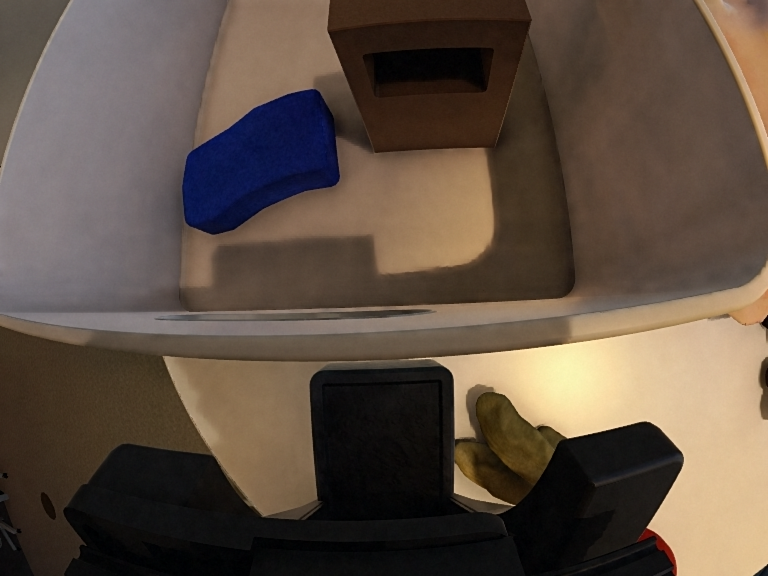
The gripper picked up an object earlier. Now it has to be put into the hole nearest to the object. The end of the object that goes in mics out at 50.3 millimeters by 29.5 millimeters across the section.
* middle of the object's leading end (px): (381, 364)
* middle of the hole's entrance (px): (429, 72)
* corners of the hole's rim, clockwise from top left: (361, 54), (494, 47), (486, 92), (374, 98)
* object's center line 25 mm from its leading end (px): (383, 427)
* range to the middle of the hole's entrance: 17.7 cm
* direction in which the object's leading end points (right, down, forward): [-0.04, -0.99, 0.10]
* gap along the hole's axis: 125 mm
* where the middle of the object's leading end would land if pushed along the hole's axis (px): (376, 77)
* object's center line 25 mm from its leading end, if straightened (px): (382, 427)
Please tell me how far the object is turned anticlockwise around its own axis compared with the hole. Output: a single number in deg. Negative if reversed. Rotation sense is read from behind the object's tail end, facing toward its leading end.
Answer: -9
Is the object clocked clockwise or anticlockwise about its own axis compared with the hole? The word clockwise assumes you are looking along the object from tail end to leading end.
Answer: clockwise
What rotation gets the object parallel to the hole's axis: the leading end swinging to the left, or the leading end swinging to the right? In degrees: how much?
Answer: 1° right
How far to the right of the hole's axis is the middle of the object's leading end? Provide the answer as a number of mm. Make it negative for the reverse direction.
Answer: -24
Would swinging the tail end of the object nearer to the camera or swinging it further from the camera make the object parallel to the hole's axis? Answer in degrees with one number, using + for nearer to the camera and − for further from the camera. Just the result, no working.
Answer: 0
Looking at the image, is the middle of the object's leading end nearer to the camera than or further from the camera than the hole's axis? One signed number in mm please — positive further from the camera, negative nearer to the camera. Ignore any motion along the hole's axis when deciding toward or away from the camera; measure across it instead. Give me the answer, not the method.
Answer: +2
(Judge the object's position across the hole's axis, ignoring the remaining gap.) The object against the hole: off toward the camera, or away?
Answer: away
